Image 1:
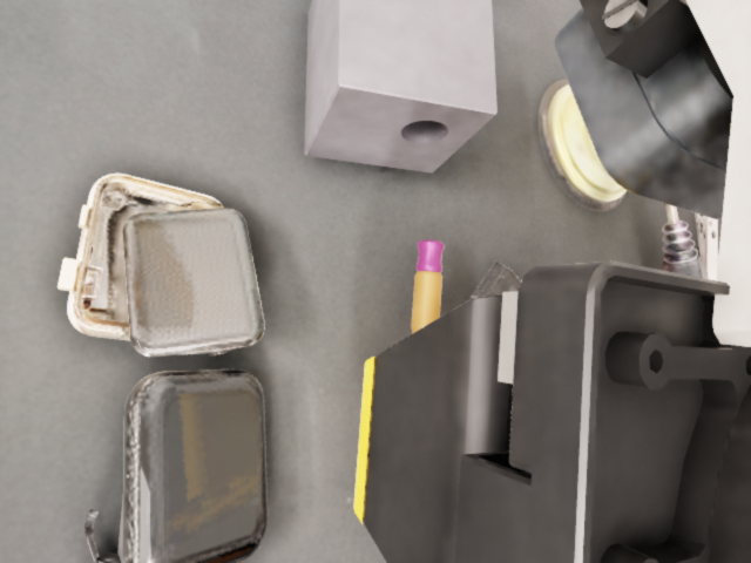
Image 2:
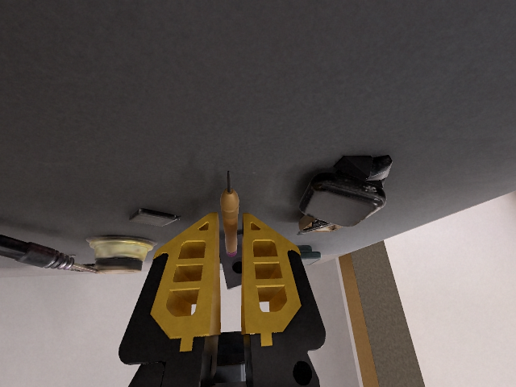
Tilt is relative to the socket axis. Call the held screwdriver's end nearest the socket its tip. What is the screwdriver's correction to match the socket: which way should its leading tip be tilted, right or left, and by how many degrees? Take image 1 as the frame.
Left, 5 degrees

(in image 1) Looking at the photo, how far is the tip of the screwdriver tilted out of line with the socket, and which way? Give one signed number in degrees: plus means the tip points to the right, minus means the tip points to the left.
5°

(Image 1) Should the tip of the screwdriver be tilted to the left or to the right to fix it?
The tip should be tilted to the left.

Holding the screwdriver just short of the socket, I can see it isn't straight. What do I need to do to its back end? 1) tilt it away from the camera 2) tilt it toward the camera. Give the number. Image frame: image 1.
2

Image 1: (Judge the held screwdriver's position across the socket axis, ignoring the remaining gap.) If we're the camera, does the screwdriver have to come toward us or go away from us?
toward us

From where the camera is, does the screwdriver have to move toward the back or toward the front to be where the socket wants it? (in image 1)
front

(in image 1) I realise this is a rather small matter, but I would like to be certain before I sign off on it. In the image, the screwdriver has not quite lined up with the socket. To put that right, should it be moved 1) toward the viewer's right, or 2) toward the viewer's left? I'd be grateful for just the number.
2

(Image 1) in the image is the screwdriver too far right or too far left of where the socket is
too far right
